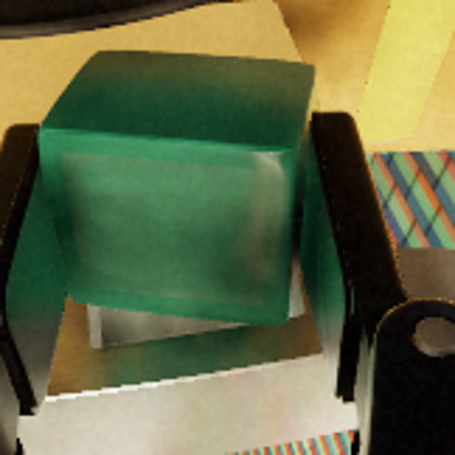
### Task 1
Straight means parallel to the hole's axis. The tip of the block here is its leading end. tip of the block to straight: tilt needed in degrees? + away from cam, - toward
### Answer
+10°
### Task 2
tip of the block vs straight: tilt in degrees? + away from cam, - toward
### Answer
-10°
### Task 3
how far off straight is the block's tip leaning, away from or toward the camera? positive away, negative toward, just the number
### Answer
-10°
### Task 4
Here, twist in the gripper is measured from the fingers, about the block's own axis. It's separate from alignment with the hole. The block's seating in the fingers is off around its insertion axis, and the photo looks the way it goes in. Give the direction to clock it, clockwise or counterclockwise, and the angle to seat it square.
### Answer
counterclockwise, 10°
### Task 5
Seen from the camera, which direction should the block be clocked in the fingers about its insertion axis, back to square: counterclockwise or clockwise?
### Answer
counterclockwise
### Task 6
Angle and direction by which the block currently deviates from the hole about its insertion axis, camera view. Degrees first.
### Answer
19° clockwise
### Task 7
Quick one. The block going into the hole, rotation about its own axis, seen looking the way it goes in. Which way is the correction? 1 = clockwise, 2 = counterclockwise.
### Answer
2
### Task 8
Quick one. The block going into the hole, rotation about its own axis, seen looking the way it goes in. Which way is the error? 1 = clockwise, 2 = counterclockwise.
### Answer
1
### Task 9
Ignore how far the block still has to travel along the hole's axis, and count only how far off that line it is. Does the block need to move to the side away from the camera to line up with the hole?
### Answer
Yes
